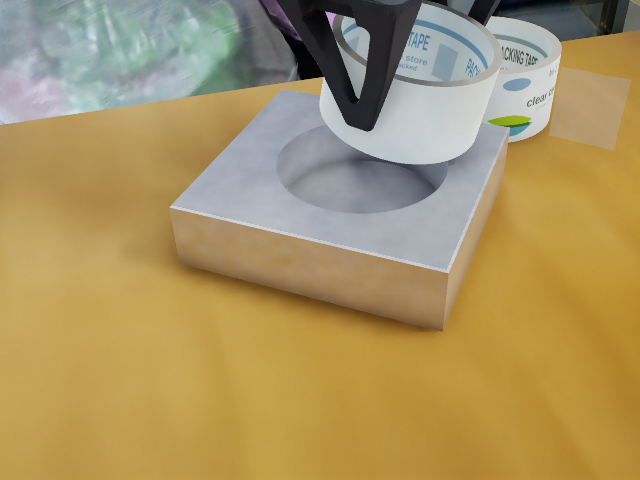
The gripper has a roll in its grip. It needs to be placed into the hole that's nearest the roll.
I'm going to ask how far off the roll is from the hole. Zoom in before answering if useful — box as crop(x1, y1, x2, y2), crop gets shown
crop(220, 0, 600, 380)
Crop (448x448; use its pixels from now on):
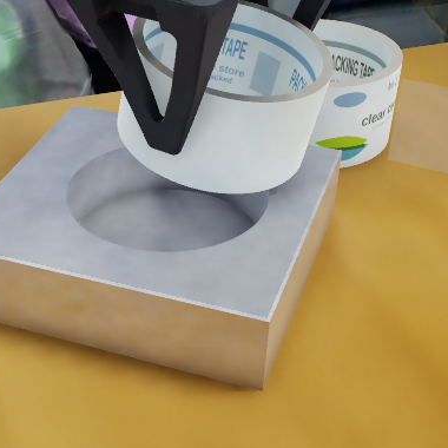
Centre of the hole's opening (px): [166, 191]
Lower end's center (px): [210, 133]
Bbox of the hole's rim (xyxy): [66, 141, 268, 251]
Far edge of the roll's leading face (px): [211, 84]
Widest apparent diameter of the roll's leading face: 189 px
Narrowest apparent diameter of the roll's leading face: 105 px
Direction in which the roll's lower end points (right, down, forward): [-0.14, 0.71, 0.69]
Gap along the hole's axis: 14.6 mm
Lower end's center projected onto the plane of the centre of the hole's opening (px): [209, 161]
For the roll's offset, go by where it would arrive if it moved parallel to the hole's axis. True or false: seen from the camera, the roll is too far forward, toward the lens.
False
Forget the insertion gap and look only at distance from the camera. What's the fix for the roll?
Move it toward the camera.
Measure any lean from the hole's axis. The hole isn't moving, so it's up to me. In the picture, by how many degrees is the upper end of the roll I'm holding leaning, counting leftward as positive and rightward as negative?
-10°
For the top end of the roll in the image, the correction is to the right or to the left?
left
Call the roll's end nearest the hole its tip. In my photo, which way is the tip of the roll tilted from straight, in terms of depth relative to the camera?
Away from the camera
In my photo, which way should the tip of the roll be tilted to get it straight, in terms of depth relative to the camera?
Toward the camera
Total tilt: 11°
